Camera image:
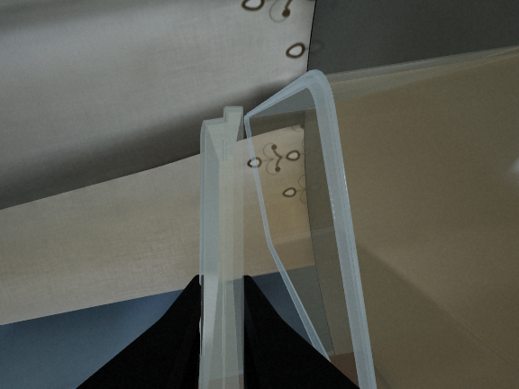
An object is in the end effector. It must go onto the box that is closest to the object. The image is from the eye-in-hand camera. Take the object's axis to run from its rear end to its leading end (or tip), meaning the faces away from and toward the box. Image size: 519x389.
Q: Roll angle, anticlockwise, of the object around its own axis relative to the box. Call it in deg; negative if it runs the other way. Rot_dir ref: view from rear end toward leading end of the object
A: +10.2
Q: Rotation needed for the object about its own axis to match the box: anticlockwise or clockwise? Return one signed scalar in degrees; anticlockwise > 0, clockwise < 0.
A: -10.2
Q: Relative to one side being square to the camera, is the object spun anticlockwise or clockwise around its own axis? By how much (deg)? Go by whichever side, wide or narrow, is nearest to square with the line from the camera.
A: clockwise, 8.7°
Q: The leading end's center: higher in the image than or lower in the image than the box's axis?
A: lower
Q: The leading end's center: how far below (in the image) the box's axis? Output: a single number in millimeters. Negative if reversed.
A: +8
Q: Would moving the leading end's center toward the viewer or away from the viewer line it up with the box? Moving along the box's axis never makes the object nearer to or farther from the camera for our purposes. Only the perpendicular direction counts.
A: toward
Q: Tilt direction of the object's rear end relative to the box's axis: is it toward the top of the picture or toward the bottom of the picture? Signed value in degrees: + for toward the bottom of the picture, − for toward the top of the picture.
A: -11.5
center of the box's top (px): (276, 209)
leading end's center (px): (235, 233)
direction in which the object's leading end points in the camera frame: [1.00, 0.00, 0.01]
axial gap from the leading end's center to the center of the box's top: 23 mm
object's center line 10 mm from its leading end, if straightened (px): (219, 237)
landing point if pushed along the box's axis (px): (273, 225)
